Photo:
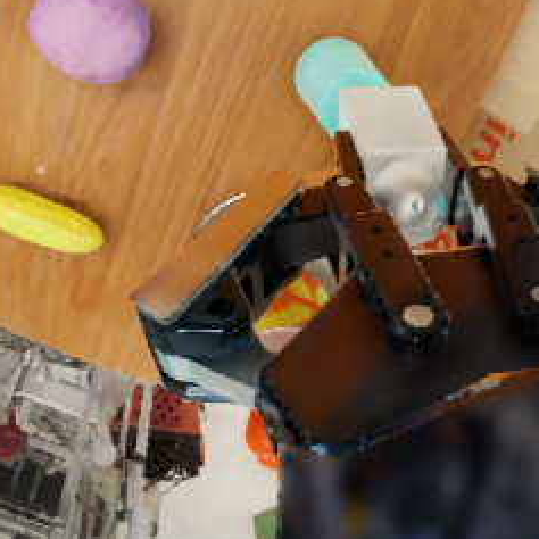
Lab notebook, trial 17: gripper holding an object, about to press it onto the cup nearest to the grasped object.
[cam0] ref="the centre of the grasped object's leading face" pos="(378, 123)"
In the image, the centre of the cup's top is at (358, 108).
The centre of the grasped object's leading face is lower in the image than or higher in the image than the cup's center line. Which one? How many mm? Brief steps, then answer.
Leading end at (378, 123), cup at (358, 108)
Gap along the axis ≈ 21.9 mm
Pushed straight on, it lands at (366, 108)
Its miss has a component of 0.9 px down in the image
Scale that way ≈ 1.95 px/mm
Offset = 0.9 / 1.95 = 0.5 mm
Answer: Lower, 0.5 mm
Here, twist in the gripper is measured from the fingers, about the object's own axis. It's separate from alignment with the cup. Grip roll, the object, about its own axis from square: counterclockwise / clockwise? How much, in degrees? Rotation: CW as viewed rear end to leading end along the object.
0°
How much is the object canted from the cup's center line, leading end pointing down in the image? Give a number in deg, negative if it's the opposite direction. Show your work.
Leading end at (378, 123)
50 mm back along its center line: (399, 179)
If it were straight, that would be at (417, 172)
The difference has a component of 6.3 px down in the image
At about 2.61 px/mm, that's 6.3 / 2.61 = 2.4 mm
Its rear end leans asin(2.4 / 50) = 3° that way, so its leading end points up in the image
Answer: -3
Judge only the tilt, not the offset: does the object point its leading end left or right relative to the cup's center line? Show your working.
Leading end at (378, 123)
50 mm back along its center line: (399, 179)
If it were straight, that would be at (417, 172)
The difference has a component of 17.1 px left
At about 2.71 px/mm, that's 17.1 / 2.71 = 6.3 mm
Its rear end leans asin(6.3 / 50) = 7° that way, so its leading end points right
Answer: Right
